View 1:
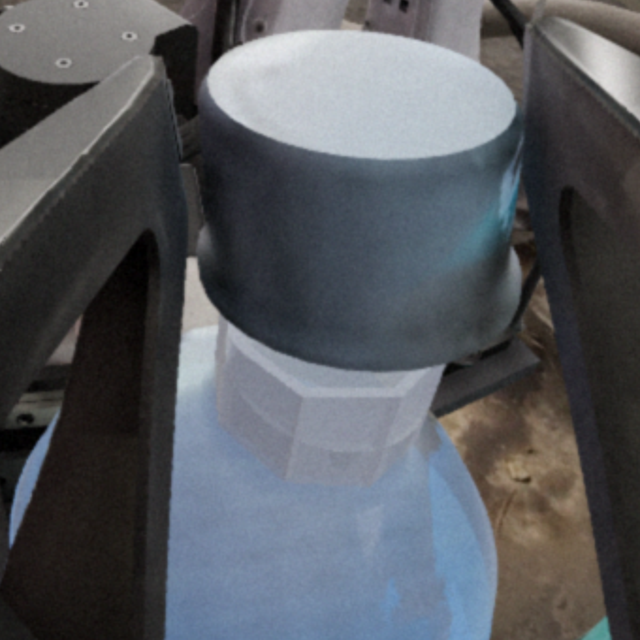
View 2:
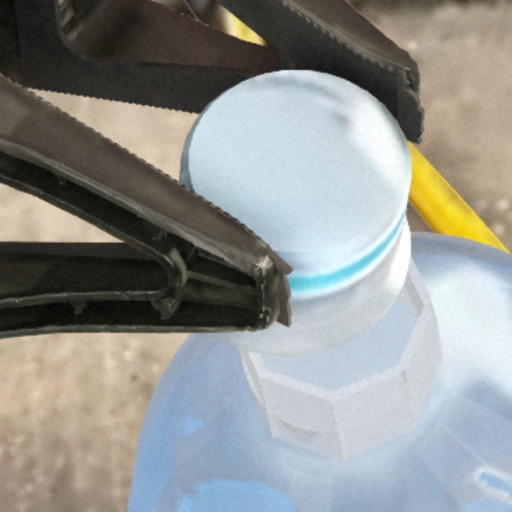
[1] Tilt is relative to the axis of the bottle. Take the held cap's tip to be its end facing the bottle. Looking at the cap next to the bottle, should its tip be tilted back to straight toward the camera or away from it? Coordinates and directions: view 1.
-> Its tip should be tilted back away from the camera.
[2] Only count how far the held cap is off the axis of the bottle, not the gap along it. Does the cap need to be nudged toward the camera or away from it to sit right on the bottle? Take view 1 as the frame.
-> Away from it
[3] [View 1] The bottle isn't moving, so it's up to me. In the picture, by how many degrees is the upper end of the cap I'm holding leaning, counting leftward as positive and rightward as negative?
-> 7.5°
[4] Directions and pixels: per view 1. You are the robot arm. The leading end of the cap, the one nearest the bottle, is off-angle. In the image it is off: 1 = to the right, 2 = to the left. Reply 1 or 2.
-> 1
